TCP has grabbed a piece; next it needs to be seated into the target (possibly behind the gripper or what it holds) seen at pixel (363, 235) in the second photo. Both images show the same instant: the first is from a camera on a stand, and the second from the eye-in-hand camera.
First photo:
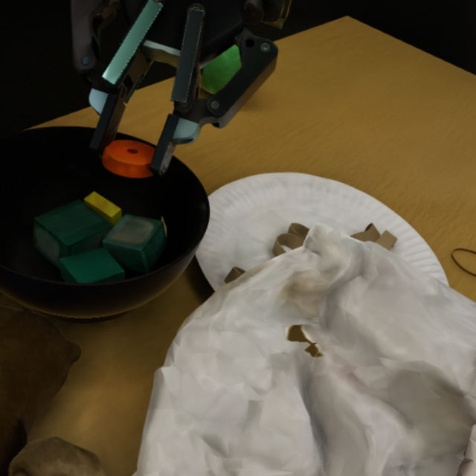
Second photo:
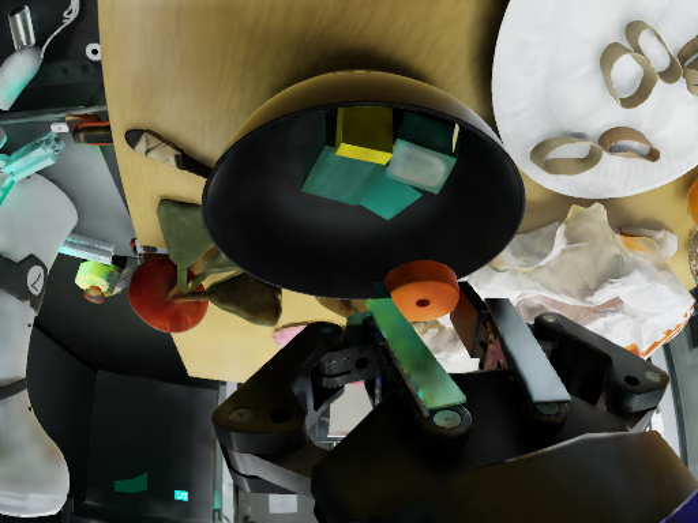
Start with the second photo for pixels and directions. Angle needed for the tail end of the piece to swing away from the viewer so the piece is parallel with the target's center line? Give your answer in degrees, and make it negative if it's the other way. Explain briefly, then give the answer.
If it were straight, the piece would be seen about 65° from end-on
It's seen about 56° from end-on
Its tail end leans 65 - 56 = 9° toward the viewer, so its leading end points away from the viewer
So: +9

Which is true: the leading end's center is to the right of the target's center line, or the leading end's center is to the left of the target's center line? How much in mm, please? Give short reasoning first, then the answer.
Leading end at (419, 283), target at (363, 235)
Gap along the axis ≈ 30.9 mm
Pushed straight in, it lands at (413, 229)
Its miss has a component of 49.7 px to the right
Scale that way ≈ 1.91 px/mm
Offset = 49.7 / 1.91 = 26.0 mm
So: Right, 26.0 mm
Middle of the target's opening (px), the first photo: (86, 194)
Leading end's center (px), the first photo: (129, 165)
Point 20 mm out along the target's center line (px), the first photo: (88, 170)
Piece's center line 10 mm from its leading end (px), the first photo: (131, 151)
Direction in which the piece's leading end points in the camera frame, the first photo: [-0.23, 0.84, 0.50]
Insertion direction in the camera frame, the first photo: [-0.24, 0.74, 0.63]
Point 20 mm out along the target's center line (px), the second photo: (365, 269)
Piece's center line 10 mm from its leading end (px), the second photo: (421, 301)
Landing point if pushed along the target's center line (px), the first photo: (124, 202)

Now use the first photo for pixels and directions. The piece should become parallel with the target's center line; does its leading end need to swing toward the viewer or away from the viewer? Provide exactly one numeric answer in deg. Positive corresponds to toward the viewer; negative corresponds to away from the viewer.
-10
